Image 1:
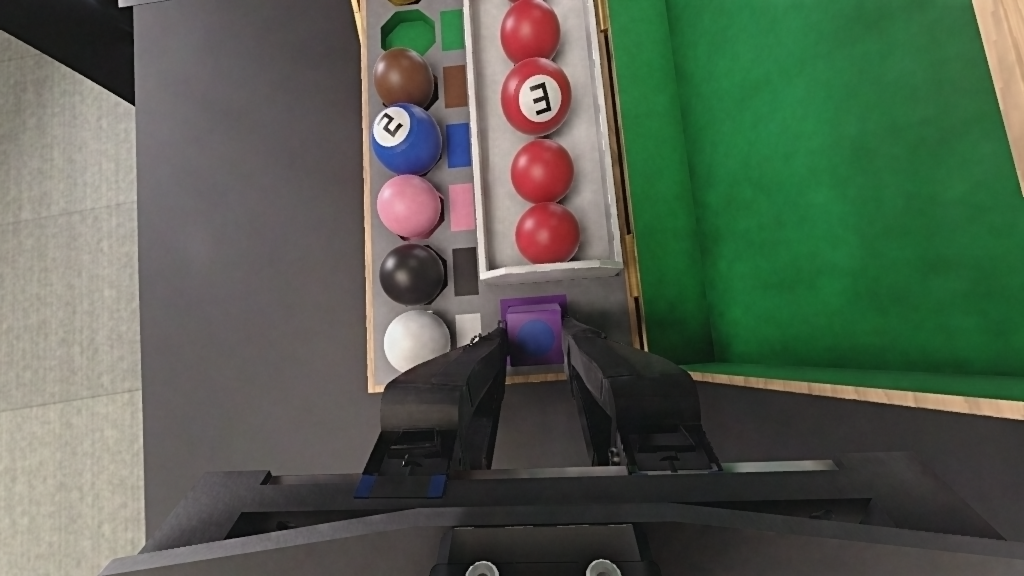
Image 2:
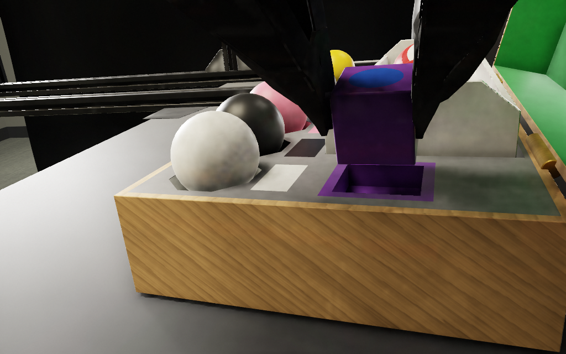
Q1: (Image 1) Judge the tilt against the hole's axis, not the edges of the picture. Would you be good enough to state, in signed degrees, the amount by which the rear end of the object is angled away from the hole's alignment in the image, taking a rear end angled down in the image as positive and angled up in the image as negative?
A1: +12°
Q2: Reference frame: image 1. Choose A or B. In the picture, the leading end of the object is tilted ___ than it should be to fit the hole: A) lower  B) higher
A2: B
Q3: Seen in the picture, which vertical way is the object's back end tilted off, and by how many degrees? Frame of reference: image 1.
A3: Down, 12°
